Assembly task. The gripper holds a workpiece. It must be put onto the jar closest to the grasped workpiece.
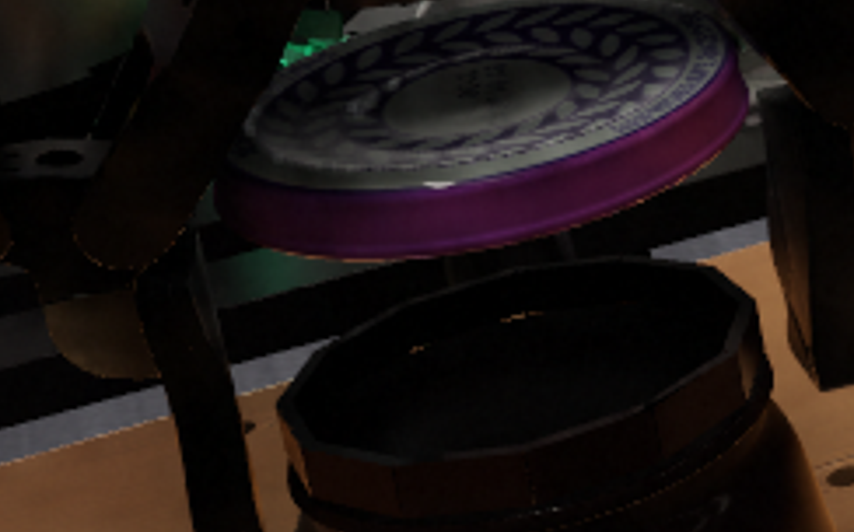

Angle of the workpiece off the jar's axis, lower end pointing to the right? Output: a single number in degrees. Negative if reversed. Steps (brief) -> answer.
Lower end at (485, 143)
10 mm back along its center line: (471, 69)
If it were straight, that would be at (470, 68)
The difference has a component of 1.2 px to the right
At about 8.18 px/mm, that's 1.2 / 8.18 = 0.1 mm
Its upper end leans asin(0.1 / 10) = 1° that way, so its lower end points to the left
Final answer: -1
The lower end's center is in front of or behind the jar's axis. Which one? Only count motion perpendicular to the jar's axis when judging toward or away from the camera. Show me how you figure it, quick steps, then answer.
Lower end at (485, 143), jar at (518, 350)
Gap along the axis ≈ 25.7 mm
Pushed straight on, it lands at (524, 333)
Its miss has a component of 15.7 px away from the viewer
Scale that way ≈ 2.95 px/mm
Offset = 15.7 / 2.95 = 5.3 mm
Final answer: Behind
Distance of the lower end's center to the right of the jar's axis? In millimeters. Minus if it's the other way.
+1.2
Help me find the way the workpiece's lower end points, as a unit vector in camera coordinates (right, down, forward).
[0.13, 0.95, 0.27]
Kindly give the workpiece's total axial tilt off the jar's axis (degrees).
4
